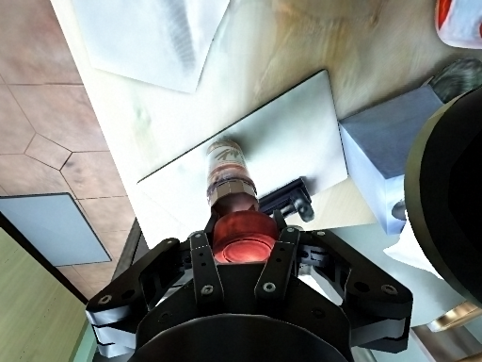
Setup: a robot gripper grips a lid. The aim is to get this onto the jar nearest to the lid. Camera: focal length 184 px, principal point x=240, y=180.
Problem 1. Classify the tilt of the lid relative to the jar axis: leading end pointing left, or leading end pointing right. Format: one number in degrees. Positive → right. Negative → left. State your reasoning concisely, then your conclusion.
Leading end at x=245, y=231
20 mm back along its center line: x=246, y=253
If it were straight, that would be at x=250, y=252
The difference has a component of 4.4 px left
At about 1.28 px/mm, that's 4.4 / 1.28 = 3.4 mm
Its tail end leans asin(3.4 / 20) = 10° that way, so its leading end points right
Final answer: 10

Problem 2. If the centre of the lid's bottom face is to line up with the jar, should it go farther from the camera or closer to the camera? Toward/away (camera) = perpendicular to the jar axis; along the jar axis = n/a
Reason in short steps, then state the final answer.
Leading end at x=245, y=231, jar at x=235, y=211
Gap along the axis ≈ 23.6 mm
Pushed straight on, it lands at x=241, y=212
Its miss has a component of 2.1 px farther from the camera
Scale that way ≈ 0.73 px/mm
Offset = 2.1 / 0.73 = 2.9 mm
Final answer: Closer

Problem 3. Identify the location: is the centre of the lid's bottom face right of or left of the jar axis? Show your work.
Leading end at x=245, y=231, jar at x=235, y=211
Gap along the axis ≈ 23.6 mm
Pushed straight on, it lands at x=241, y=212
Its miss has a component of 5.5 px right
Scale that way ≈ 1.04 px/mm
Offset = 5.5 / 1.04 = 5.3 mm
Final answer: Right
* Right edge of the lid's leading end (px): x=278, y=228
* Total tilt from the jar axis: 10 degrees
